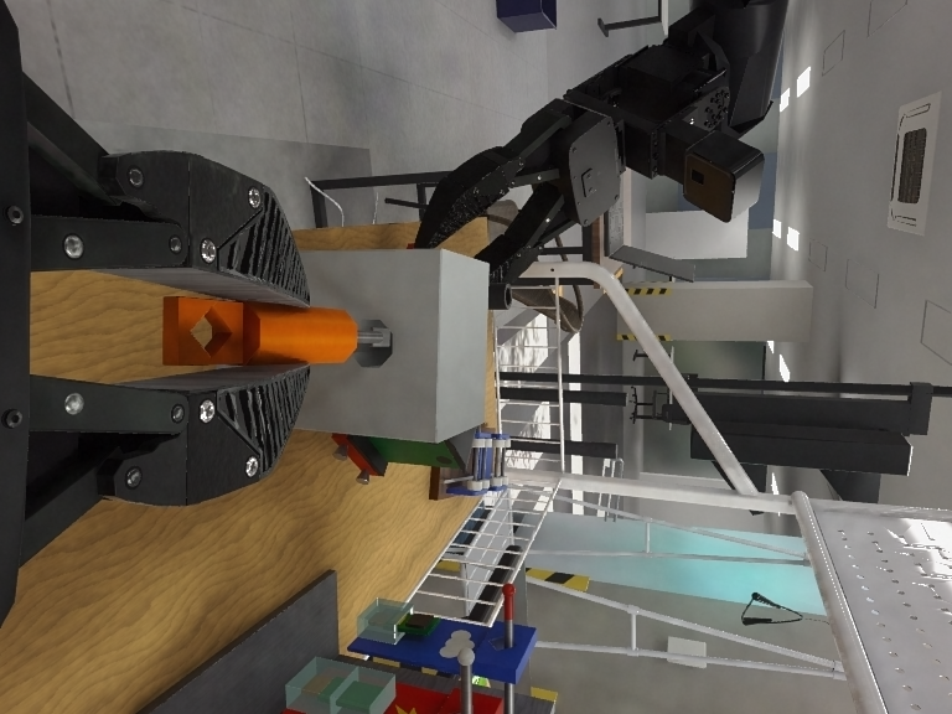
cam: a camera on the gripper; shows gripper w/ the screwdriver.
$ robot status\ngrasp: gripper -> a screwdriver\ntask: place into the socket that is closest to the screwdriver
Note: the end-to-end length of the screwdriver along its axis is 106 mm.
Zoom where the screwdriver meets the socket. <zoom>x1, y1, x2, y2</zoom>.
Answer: <zoom>260, 230, 530, 500</zoom>
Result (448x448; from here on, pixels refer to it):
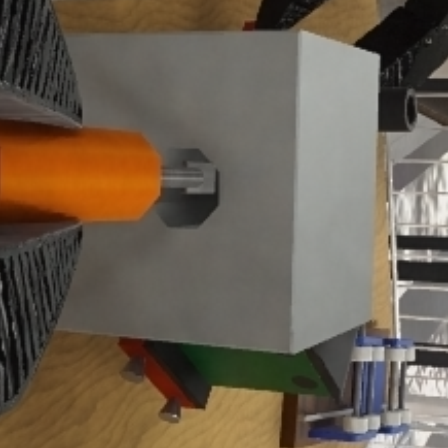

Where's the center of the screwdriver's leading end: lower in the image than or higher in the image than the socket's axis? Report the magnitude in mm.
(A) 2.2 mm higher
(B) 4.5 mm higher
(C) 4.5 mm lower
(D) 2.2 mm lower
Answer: A

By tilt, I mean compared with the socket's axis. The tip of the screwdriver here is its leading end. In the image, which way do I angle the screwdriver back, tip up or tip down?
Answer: Tip up

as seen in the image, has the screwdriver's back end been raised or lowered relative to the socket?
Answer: it's been raised.

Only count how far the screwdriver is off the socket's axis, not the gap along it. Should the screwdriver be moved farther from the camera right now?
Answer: Yes

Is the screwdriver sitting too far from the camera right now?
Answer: No

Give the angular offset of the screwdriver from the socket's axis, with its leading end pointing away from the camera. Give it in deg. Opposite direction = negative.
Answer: -4

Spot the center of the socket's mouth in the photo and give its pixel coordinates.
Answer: (182, 187)

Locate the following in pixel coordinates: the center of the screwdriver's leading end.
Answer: (213, 178)

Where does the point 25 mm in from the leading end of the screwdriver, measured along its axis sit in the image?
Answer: (154, 176)

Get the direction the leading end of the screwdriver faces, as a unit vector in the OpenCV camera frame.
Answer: [0.41, -0.01, 0.91]

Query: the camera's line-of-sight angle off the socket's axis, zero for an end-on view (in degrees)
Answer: 30

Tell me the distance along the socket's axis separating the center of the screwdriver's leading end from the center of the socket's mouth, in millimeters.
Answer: 5.2

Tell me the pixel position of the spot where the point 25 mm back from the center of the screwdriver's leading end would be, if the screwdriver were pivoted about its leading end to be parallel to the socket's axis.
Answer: (161, 179)

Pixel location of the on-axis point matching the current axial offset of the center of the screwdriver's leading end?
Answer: (172, 188)
